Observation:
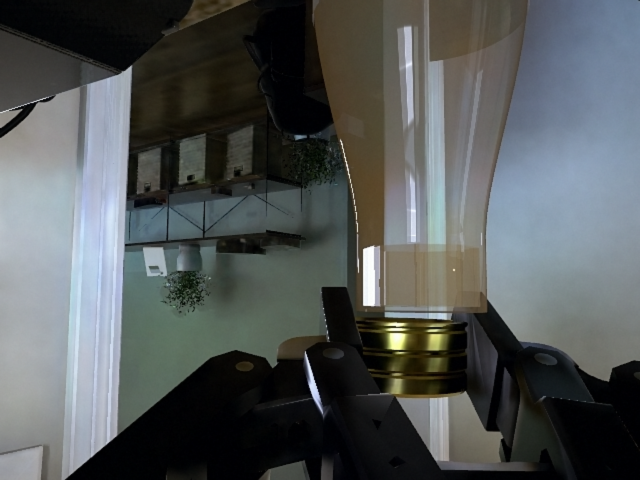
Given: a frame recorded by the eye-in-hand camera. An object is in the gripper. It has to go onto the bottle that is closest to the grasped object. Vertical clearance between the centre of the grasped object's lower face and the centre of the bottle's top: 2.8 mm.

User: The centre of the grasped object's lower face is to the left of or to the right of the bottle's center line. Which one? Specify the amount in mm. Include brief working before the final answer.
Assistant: Leading end at [403, 319], bottle at [420, 311]
Gap along the axis ≈ 2.8 mm
Pushed straight on, it lands at [403, 309]
Its miss has a component of 16.6 px to the left
Scale that way ≈ 3.84 px/mm
Offset = 16.6 / 3.84 = 4.3 mm
=> Left, 4.3 mm
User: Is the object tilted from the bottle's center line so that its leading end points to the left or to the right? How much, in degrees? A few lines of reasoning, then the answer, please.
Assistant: Leading end at [403, 319]
10 mm back along its center line: [403, 356]
If it were straight, that would be at [404, 356]
The difference has a component of 0.6 px to the left
At about 3.67 px/mm, that's 0.6 / 3.67 = 0.2 mm
Its rear end leans asin(0.2 / 10) = 1° that way, so its leading end points to the right
=> Right, 1°
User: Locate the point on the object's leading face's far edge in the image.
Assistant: [404, 317]
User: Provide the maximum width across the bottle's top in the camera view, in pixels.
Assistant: 131 px
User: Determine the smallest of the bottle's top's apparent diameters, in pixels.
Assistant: 3 px
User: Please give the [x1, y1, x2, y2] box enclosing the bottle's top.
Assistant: [356, 309, 487, 313]
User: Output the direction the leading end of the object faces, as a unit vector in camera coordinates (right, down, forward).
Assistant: [0.02, -1.00, 0.10]
